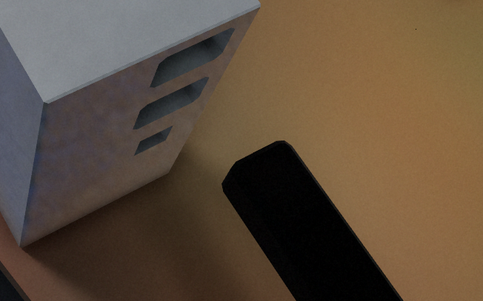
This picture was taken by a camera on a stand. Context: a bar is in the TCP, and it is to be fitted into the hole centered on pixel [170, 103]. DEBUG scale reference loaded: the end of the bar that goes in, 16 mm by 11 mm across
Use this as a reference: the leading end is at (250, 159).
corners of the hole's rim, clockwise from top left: (141, 107), (211, 74), (197, 100), (131, 132)
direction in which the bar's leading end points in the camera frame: [-0.50, -0.78, 0.37]
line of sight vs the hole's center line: 74°
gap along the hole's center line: 23.1 mm
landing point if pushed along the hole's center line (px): (195, 75)
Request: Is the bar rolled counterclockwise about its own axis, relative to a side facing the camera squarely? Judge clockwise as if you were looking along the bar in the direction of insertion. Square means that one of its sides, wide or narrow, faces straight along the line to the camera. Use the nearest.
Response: no
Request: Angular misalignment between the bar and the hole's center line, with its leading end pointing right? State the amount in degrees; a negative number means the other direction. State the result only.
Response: -1
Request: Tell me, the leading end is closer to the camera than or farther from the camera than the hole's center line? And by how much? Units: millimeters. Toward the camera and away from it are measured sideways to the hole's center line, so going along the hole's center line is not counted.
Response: 8.5 mm closer
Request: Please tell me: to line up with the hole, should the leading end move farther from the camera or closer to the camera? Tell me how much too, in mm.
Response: 8.5 mm farther
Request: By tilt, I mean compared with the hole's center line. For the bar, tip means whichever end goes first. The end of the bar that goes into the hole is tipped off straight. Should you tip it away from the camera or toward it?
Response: toward
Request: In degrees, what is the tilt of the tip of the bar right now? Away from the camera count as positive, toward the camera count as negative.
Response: +3°
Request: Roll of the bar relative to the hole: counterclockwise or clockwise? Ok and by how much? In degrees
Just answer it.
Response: 2° clockwise
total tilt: 3°
